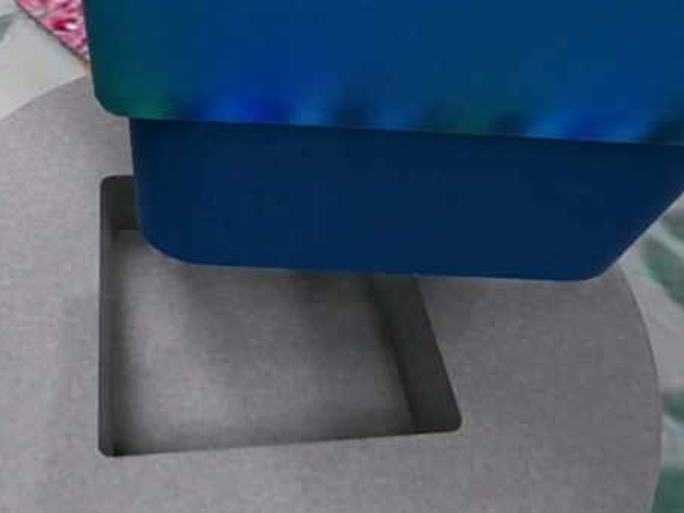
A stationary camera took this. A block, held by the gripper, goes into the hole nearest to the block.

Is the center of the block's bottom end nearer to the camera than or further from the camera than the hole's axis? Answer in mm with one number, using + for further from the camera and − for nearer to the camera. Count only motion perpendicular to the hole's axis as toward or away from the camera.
11
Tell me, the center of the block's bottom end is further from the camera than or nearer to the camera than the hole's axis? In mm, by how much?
Further, 11 mm
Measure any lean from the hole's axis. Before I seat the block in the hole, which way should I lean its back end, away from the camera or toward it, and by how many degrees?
Toward the camera, by 9 degrees.
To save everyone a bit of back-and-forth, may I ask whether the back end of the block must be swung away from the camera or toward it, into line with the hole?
Toward
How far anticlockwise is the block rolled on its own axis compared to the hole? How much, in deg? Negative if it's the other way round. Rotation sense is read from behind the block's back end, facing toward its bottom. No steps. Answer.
-7
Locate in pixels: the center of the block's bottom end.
(349,133)
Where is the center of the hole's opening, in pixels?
(260,287)
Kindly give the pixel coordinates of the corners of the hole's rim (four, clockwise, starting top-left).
(99,175), (379,162), (465,430), (97,459)
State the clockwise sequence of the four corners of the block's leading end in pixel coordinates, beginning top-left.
(165,35), (484,52), (637,287), (130,264)
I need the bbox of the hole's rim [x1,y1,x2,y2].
[97, 162, 465, 459]
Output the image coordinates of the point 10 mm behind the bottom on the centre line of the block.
(370,60)
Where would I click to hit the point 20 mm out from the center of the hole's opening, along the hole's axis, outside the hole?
(277,213)
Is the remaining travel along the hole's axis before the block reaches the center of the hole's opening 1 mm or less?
No
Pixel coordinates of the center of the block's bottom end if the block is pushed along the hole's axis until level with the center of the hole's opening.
(309,250)
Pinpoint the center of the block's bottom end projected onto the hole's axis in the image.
(285,176)
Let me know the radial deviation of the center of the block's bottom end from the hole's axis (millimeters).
13 mm
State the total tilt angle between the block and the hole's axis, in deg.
10 degrees
